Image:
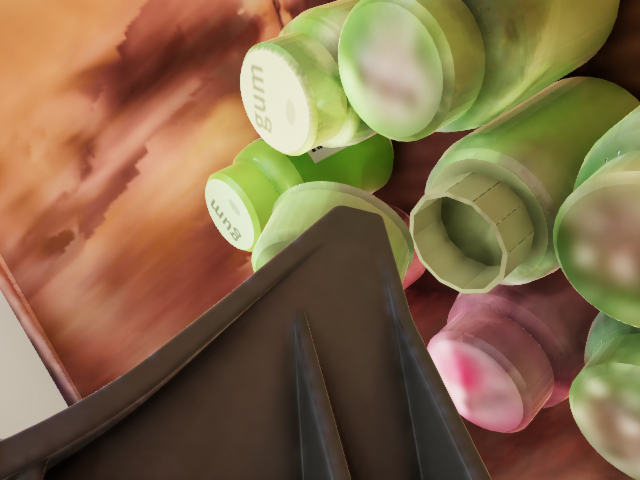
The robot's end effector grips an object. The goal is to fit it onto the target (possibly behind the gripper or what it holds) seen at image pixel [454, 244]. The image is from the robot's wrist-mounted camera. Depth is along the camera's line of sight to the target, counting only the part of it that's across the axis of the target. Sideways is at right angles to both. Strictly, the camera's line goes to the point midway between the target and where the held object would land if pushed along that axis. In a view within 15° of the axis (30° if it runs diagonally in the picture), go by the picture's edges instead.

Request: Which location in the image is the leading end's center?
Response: [340, 238]

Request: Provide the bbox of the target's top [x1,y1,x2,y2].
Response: [409, 191, 506, 293]

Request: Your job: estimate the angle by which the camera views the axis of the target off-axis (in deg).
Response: 45.7°

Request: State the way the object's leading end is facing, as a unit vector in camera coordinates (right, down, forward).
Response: [0.32, -0.71, 0.63]

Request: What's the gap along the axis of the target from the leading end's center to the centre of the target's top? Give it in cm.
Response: 2.6 cm

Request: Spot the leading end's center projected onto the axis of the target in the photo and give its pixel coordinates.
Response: [395, 291]

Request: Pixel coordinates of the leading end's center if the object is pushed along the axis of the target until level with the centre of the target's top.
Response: [402, 198]

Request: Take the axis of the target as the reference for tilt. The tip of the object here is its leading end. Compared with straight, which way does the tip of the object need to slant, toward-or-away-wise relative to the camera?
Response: Toward the camera

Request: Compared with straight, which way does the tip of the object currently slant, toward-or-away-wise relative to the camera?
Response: Away from the camera

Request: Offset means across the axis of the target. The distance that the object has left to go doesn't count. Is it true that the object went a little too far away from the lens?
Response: Yes

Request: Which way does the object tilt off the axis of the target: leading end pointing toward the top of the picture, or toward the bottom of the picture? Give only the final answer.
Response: up

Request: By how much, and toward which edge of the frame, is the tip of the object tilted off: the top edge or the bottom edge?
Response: 26.3° toward the top edge

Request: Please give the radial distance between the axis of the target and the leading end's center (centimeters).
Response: 2.0 cm
